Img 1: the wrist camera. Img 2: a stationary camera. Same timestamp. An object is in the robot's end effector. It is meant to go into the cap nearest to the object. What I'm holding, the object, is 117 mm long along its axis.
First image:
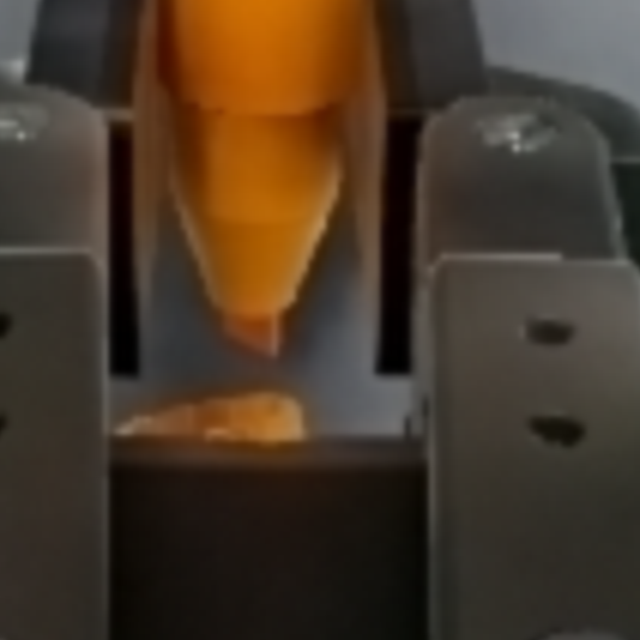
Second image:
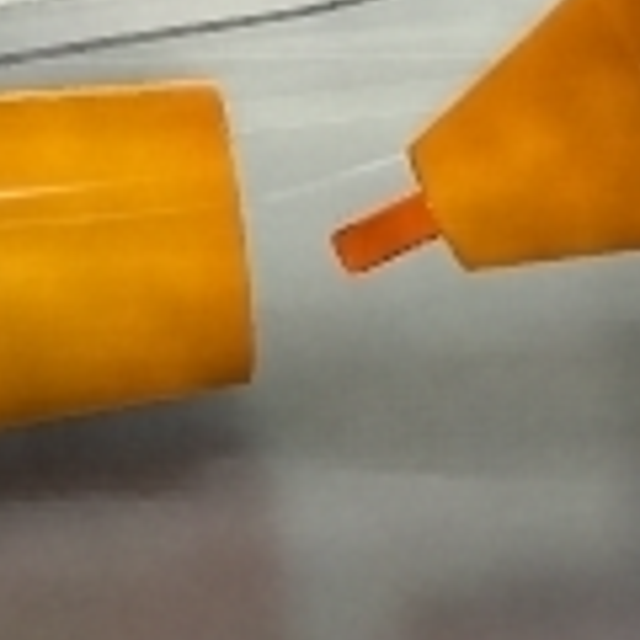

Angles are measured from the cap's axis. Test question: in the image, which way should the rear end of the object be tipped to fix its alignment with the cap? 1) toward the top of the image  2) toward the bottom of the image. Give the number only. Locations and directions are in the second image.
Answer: 2
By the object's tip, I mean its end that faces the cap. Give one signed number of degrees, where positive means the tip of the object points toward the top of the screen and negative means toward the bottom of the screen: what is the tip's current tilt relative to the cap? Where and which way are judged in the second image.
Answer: -18.3
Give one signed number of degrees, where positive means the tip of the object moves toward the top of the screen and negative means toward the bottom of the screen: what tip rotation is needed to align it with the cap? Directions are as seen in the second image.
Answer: 18.3
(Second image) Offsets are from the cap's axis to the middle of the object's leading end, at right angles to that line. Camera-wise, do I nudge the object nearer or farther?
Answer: farther
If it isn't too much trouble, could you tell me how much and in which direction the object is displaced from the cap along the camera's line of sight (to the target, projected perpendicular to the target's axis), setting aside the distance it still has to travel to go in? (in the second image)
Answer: 5.1 mm toward the camera
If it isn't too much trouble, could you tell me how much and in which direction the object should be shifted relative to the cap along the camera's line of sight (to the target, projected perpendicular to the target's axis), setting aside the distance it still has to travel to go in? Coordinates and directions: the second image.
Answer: 5.1 mm away from the camera
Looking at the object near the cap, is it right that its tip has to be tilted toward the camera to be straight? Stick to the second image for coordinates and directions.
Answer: Yes
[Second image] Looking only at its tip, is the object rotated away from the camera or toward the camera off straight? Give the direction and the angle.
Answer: Away from the camera, 16.1°
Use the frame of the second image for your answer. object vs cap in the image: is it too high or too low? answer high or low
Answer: low
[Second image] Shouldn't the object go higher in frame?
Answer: Yes
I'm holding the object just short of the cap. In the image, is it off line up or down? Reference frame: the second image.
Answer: down
